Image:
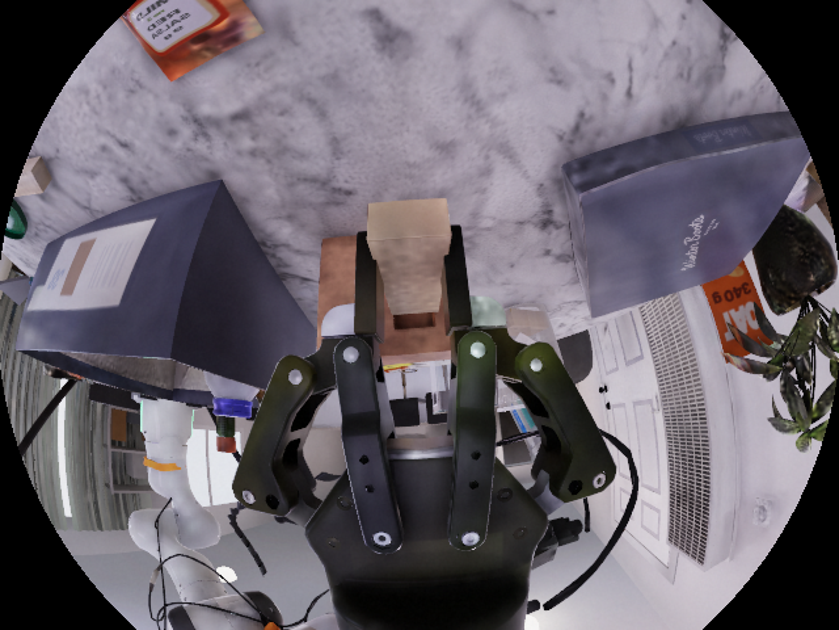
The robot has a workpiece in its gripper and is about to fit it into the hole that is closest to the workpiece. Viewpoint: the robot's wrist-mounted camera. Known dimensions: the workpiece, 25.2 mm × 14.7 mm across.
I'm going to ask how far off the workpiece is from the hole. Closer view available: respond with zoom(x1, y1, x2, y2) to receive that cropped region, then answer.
zoom(310, 120, 570, 380)
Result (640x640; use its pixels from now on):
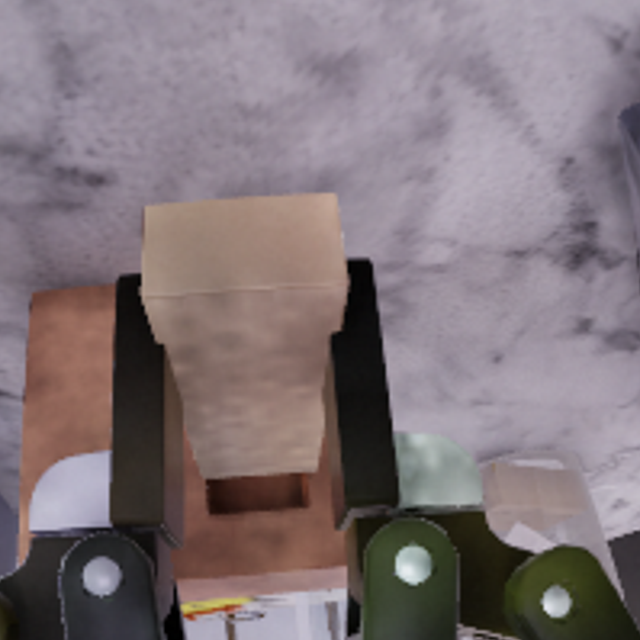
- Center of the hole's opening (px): [256, 481]
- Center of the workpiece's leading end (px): [257, 444]
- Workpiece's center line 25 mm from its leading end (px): [254, 399]
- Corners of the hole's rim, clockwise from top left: [203, 455], [303, 448], [311, 507], [208, 515]
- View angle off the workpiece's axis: 20°
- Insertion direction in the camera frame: [-0.05, 0.37, 0.93]
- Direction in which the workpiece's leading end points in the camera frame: [0.01, 0.29, 0.96]
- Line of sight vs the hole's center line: 21°
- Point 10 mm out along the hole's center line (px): [257, 467]
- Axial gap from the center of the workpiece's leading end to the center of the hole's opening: 41.7 mm
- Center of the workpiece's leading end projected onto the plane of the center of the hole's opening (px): [252, 506]
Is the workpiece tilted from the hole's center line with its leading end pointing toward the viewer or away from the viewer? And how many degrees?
Away, 5°
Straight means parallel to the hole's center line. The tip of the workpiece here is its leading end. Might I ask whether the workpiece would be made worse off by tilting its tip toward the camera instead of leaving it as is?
No
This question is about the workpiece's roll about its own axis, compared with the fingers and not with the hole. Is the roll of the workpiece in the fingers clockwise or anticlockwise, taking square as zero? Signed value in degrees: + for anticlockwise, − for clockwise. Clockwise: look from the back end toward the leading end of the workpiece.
1
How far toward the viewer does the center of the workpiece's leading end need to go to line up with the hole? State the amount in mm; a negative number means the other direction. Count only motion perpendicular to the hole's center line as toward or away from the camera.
-7.5
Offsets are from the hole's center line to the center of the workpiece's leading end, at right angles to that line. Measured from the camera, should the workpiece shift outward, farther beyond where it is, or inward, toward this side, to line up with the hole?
Outward
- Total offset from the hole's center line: 7.6 mm
